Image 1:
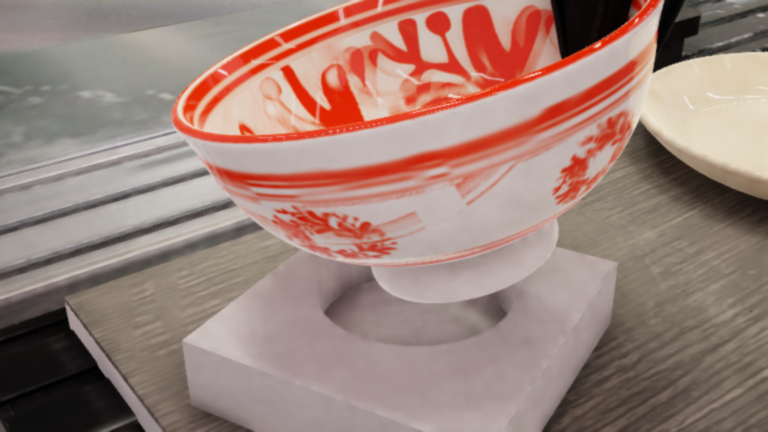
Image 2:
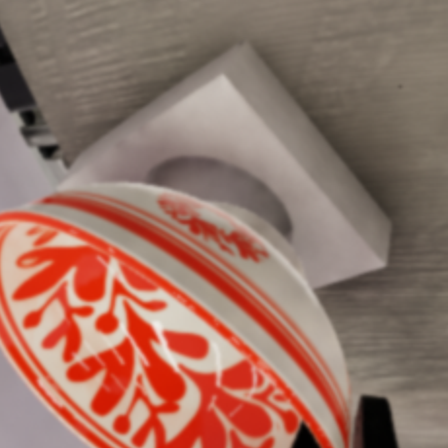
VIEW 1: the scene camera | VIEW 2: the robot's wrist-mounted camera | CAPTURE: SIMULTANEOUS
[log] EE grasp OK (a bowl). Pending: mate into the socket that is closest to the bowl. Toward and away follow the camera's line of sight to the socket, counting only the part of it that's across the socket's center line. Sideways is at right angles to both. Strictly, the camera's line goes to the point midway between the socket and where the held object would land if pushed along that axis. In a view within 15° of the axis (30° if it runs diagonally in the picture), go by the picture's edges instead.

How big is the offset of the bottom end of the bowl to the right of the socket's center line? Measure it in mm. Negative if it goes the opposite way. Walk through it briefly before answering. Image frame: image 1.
Leading end at (465, 253), socket at (415, 287)
Gap along the axis ≈ 11.3 mm
Pushed straight in, it lands at (464, 290)
Its miss has a component of 49.5 px to the right
Scale that way ≈ 3.75 px/mm
Offset = 49.5 / 3.75 = 13.2 mm
=> +13.2
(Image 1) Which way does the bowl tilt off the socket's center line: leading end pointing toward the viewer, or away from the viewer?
toward
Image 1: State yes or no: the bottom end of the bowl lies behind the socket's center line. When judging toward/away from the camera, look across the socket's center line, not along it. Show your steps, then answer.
Image 1: leading end at (465, 253), socket at (415, 287)
Image 2: leading end at (239, 264), socket at (213, 219)
Let g be the gap along the axis, d the offset away from image 1's camera, and s the offset to the right in image 1
s ≈ 13.2 mm
In image 1 it looks 8.8 mm out along the axis: 0.84 g + 0.53 d - 0.02 s = 8.8
In image 2 it looks 9.7 mm out along the axis: 0.76 g - 0.65 d + 0.04 s = 9.7
Solving: g = 11.3 mm, d = -0.9 mm
=> no
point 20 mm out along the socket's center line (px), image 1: (415, 221)
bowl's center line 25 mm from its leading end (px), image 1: (443, 168)
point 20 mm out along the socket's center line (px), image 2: (193, 265)
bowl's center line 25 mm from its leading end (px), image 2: (198, 316)
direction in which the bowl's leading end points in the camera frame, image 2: [0.34, -0.51, 0.79]
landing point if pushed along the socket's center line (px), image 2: (248, 239)
